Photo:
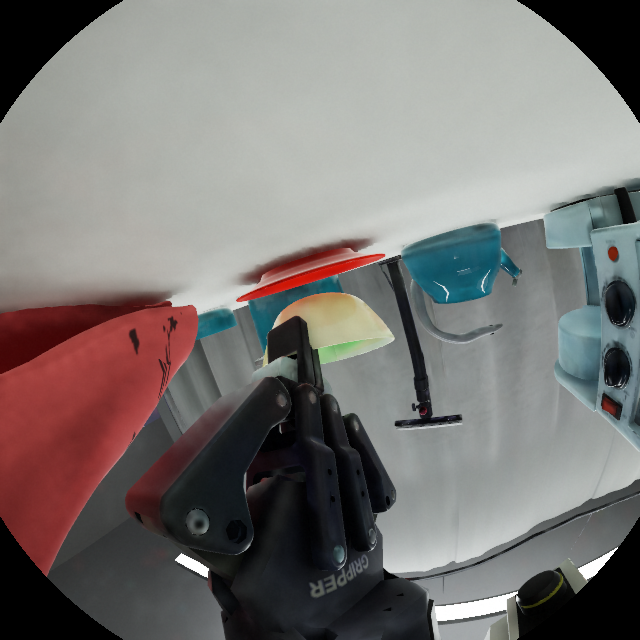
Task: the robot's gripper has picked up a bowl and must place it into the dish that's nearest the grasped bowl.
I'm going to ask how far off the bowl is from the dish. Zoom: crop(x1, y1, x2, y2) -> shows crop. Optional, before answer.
crop(220, 200, 450, 430)
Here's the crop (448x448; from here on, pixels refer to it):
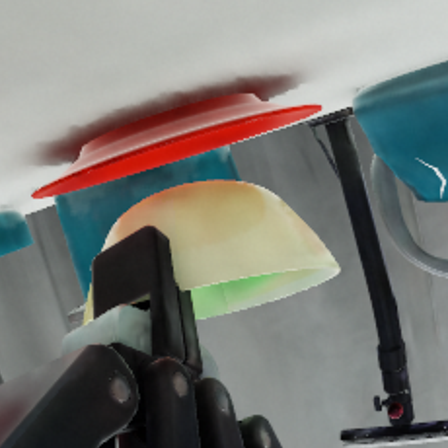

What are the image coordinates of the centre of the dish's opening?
[173, 153]

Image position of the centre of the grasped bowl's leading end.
[189, 198]

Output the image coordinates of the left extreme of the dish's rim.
[52, 194]

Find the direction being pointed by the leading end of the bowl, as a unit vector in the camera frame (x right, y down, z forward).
[-0.21, -0.94, 0.26]

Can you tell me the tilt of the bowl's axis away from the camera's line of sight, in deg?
71.0

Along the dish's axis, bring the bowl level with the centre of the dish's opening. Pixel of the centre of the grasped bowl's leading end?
[174, 153]

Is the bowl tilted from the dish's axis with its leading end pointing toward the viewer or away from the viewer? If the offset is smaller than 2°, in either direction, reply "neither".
Away

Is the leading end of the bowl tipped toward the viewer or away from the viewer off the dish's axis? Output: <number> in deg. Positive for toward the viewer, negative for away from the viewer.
-21.5

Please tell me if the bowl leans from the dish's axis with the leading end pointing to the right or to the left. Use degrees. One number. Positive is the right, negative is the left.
5.0
